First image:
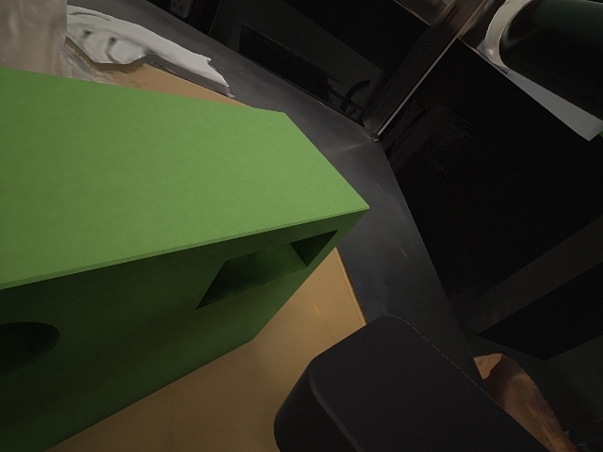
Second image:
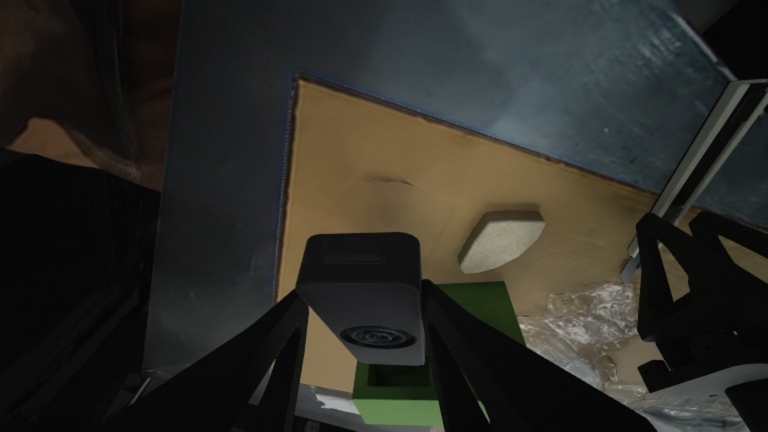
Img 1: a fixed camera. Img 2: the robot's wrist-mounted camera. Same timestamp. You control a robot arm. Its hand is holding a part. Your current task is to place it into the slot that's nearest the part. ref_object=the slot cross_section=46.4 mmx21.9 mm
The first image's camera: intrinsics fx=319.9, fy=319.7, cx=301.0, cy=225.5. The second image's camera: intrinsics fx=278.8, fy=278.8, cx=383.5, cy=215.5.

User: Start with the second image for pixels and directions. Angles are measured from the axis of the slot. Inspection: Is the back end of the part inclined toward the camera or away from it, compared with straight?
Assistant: The back end is inclined 14° toward the camera.
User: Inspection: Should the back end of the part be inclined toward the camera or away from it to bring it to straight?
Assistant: The back end should be inclined 14° away from the camera.
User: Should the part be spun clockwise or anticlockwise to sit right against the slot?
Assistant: anticlockwise
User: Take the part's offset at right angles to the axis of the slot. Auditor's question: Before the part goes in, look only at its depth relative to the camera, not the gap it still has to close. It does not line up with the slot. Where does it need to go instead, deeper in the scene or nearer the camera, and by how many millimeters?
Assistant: Nearer the camera, 1.7 mm
